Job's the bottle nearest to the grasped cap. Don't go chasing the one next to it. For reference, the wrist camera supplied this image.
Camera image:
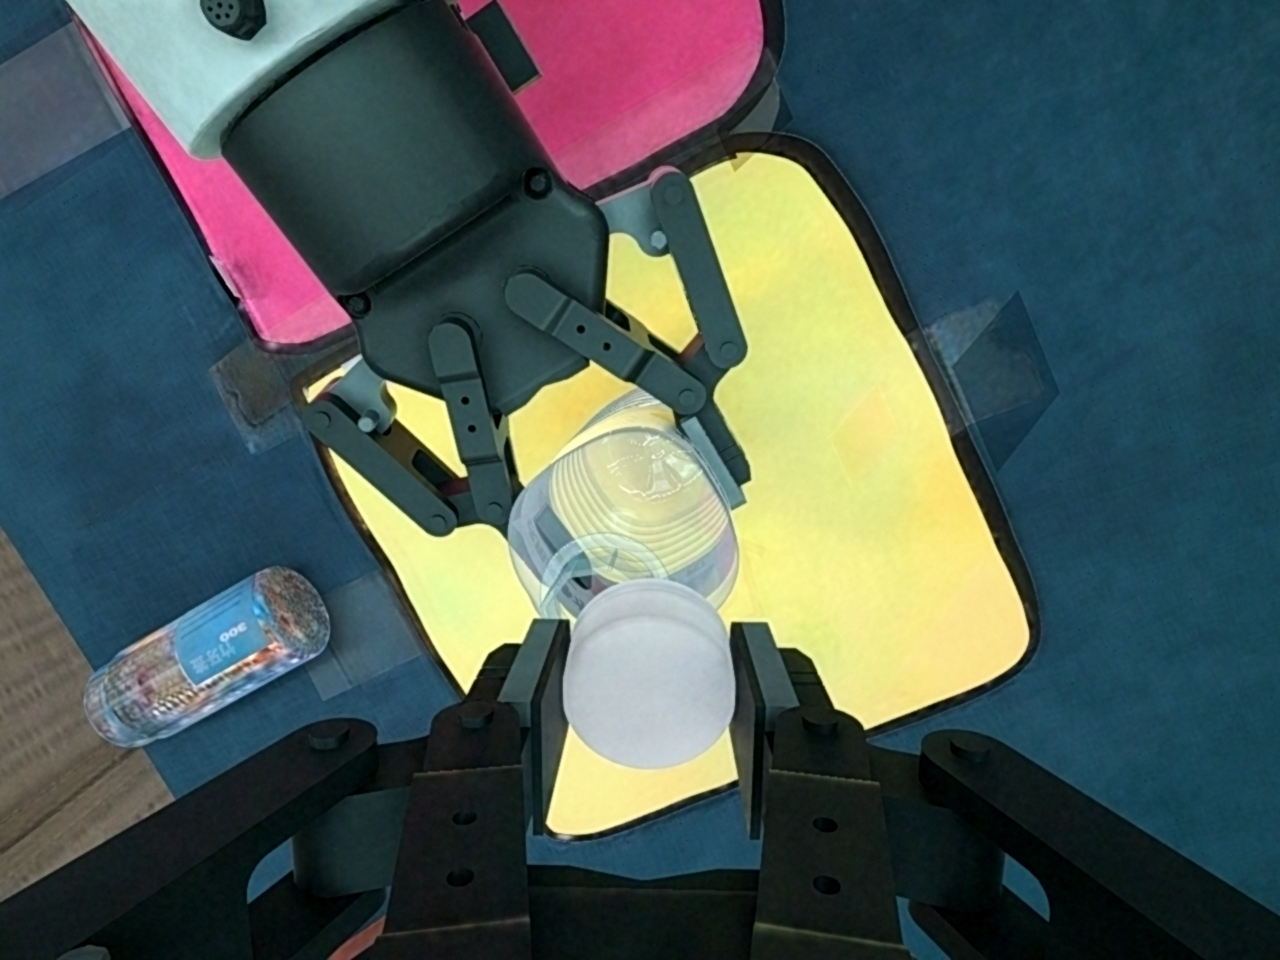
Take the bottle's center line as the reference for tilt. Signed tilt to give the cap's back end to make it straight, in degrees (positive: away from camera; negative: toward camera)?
-5°

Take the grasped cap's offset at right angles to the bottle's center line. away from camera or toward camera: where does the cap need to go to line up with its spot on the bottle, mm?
away from camera, 4 mm

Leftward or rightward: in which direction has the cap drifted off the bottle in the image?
Rightward

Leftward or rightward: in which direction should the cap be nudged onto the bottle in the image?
Leftward

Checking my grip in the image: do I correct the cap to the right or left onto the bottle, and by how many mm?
Left, 12 mm

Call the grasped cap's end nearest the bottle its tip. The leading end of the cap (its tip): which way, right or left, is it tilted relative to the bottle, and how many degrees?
Left, 5°

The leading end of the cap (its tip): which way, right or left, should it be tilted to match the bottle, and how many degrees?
Right, 5°

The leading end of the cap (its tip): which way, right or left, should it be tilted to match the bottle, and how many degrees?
Right, 5°
